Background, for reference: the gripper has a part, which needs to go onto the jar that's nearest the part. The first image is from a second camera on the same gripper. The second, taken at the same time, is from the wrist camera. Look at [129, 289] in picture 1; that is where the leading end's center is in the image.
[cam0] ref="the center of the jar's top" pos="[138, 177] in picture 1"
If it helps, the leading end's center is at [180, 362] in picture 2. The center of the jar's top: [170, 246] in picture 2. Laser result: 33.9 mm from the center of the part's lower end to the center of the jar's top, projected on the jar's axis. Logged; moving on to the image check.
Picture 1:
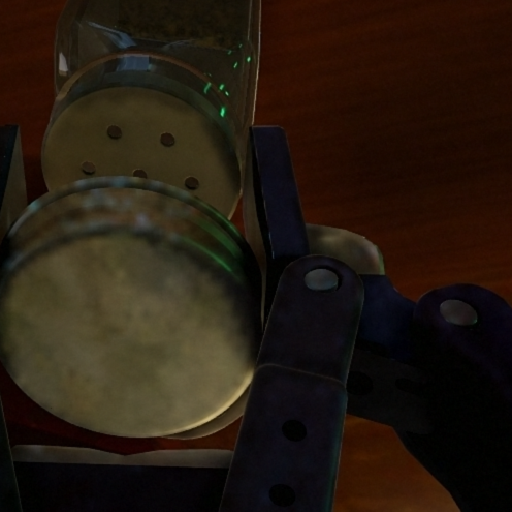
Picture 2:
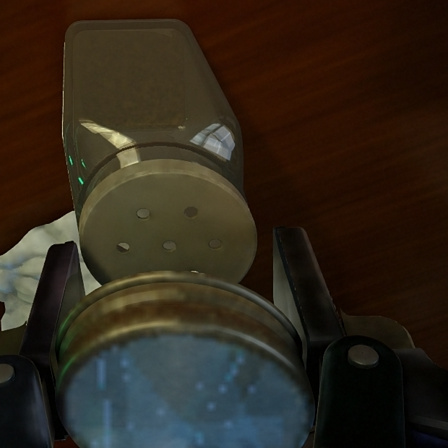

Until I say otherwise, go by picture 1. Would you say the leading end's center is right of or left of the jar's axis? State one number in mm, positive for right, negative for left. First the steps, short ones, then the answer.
Leading end at [129, 289], jar at [138, 177]
Gap along the axis ≈ 33.9 mm
Pushed straight on, it lands at [148, 179]
Its miss has a component of 10.1 px right
Scale that way ≈ 4.9 px/mm
Offset = 10.1 / 4.9 = 2.1 mm
So: 2.1
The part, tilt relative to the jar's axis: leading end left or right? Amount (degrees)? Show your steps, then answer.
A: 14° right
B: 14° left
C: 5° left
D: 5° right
Leading end at [129, 289]
10 mm back along its center line: [128, 330]
If it were straight, that would be at [123, 331]
The difference has a component of 5.6 px right
At about 6.2 px/mm, that's 5.6 / 6.2 = 0.9 mm
Its back end leans asin(0.9 / 10) = 5° that way, so its leading end points left
So: C
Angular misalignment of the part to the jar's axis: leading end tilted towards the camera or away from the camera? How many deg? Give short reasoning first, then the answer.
Leading end at [129, 289]
10 mm back along its center line: [128, 330]
If it were straight, that would be at [123, 331]
The difference has a component of 1.2 px towards the camera
At about 4.58 px/mm, that's 1.2 / 4.58 = 0.3 mm
Its back end leans asin(0.3 / 10) = 2° that way, so its leading end points away from the camera
So: away, 2°
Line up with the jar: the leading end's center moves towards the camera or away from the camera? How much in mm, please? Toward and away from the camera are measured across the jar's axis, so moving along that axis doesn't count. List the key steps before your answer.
Picture 1: leading end at [129, 289], jar at [138, 177]
Picture 2: leading end at [180, 362], jar at [170, 246]
Let g be the gap along the axis, d the offset away from picture 1's camera, and s the offset to the right in picture 1
s ≈ 2.1 mm
In picture 1 it looks 19.2 mm out along the axis: 0.56 g + 0.83 d - 0.01 s = 19.2
In picture 2 it looks 21.4 mm out along the axis: 0.64 g - 0.75 d - 0.16 s = 21.4
Solving: g = 34.1 mm, d = 0.1 mm
So: towards, 0.1 mm
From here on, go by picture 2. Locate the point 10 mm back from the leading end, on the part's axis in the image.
[182, 409]
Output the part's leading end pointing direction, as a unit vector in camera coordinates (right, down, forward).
[0.03, -0.56, 0.83]
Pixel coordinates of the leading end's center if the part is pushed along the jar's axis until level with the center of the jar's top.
[161, 245]
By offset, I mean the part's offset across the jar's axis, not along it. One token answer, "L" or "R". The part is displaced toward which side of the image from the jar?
L
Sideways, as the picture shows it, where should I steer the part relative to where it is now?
Further right
